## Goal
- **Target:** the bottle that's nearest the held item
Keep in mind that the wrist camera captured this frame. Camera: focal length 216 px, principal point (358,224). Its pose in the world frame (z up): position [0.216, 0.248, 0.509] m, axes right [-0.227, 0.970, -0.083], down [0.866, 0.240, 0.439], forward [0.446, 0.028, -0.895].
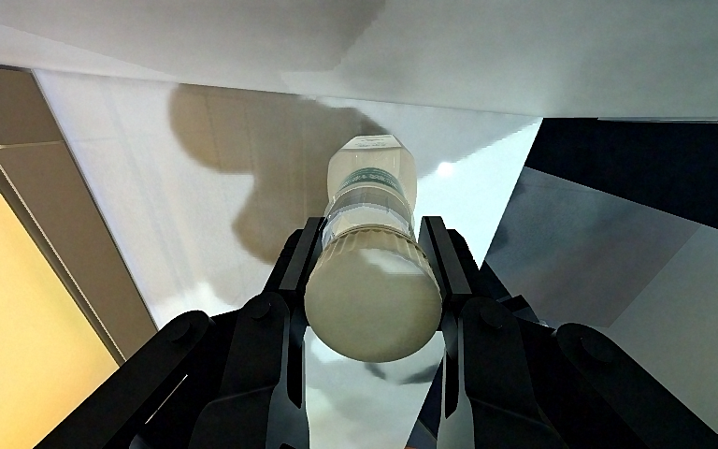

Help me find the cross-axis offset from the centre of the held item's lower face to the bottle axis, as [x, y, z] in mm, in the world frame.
[-6.0, -4.6, 0.0]

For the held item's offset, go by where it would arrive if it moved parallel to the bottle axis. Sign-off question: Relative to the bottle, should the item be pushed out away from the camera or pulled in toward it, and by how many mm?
In toward the camera, 6.8 mm

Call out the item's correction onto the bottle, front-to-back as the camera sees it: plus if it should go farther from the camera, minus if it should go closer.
-6.8 mm

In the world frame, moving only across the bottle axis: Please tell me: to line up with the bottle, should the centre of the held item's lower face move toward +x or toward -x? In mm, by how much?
6.0 mm -x

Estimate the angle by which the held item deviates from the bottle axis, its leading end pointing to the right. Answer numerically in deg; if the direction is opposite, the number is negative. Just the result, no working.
1

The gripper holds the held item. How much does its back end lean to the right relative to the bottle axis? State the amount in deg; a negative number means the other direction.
-1

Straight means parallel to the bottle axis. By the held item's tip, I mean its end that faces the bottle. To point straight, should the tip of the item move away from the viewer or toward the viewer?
toward

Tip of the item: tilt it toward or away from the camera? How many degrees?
Toward, 9°

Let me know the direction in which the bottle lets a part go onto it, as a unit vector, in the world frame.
[0.00, 0.00, -1.00]

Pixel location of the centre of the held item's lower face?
(373,276)

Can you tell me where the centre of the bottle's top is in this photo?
(365,249)

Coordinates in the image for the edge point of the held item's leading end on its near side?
(377,223)

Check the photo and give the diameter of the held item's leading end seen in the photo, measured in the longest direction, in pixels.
112

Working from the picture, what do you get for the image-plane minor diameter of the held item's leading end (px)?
98

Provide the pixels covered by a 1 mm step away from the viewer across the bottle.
2.2

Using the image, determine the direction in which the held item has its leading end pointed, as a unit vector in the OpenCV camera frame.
[0.09, -0.30, 0.95]

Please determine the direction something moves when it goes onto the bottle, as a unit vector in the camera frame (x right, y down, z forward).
[0.08, -0.44, 0.89]

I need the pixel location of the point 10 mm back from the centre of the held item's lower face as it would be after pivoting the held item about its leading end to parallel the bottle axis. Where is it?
(372,296)

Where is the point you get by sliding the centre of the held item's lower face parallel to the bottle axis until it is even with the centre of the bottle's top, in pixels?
(373,264)
